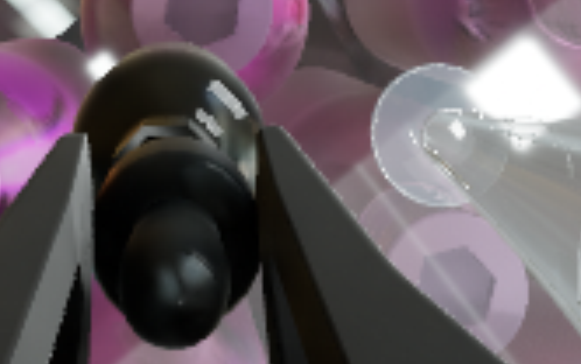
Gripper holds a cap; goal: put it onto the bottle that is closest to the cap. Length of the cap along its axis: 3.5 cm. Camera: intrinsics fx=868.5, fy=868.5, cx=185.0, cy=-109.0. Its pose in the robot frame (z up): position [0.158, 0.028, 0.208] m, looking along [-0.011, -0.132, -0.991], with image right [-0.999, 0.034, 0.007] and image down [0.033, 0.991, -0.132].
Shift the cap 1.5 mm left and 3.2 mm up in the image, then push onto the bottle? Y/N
Yes. It's already straight, so go ahead.
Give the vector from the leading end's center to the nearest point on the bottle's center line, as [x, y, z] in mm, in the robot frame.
[1.4, -3.2, 0.0]
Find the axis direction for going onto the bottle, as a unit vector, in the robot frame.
[0.00, 0.00, -1.00]
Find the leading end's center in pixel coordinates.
(176, 217)
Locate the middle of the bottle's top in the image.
(166, 181)
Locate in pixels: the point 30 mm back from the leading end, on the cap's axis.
(173, 289)
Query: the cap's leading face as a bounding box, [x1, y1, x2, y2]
[96, 135, 256, 301]
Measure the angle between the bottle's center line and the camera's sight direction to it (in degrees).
11°
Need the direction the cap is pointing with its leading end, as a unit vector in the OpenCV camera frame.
[0.00, 0.13, 0.99]
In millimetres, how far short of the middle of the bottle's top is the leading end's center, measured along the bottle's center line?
Can't tell exactly from nearly end-on: probably 6 to 20 mm. A look from the side would help.
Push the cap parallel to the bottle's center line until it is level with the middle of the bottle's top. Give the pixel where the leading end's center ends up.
(176, 203)
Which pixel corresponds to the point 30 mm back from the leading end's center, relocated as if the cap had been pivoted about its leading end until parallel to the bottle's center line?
(175, 287)
